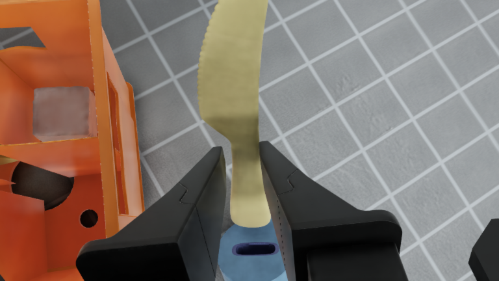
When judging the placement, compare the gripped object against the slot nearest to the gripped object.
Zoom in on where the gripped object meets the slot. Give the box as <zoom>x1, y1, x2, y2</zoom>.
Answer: <zoom>150, 80, 340, 270</zoom>
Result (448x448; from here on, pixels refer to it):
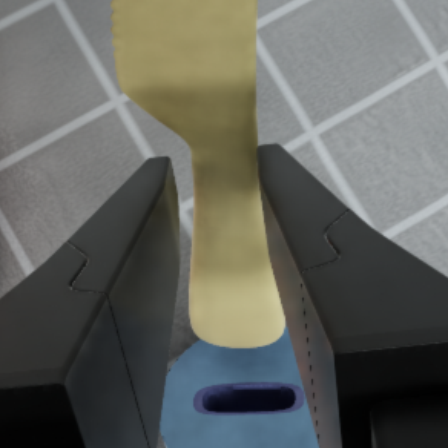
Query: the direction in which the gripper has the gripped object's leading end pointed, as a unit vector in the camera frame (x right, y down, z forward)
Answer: [0.04, 0.53, 0.85]
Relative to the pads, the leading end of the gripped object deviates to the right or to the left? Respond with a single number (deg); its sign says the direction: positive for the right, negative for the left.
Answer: -3
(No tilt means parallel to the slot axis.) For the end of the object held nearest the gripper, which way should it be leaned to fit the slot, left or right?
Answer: left
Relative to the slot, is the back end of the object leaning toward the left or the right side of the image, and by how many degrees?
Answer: Toward the right side, 3 degrees
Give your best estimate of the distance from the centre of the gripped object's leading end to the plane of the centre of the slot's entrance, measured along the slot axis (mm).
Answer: 13.8
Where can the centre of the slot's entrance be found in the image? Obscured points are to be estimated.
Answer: [248, 398]
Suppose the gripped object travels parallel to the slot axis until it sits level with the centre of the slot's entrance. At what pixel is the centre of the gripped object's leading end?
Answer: [248, 373]
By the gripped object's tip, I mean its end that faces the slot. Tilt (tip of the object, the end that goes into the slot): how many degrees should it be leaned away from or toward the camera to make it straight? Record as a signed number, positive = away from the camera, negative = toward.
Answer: -15°
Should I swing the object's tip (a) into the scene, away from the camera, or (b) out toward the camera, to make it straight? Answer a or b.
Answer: b
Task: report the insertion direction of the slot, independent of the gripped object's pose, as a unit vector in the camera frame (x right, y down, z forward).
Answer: [0.15, 0.70, 0.69]
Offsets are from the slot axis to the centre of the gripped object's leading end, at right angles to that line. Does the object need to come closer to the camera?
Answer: Yes.
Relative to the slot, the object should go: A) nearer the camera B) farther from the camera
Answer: A
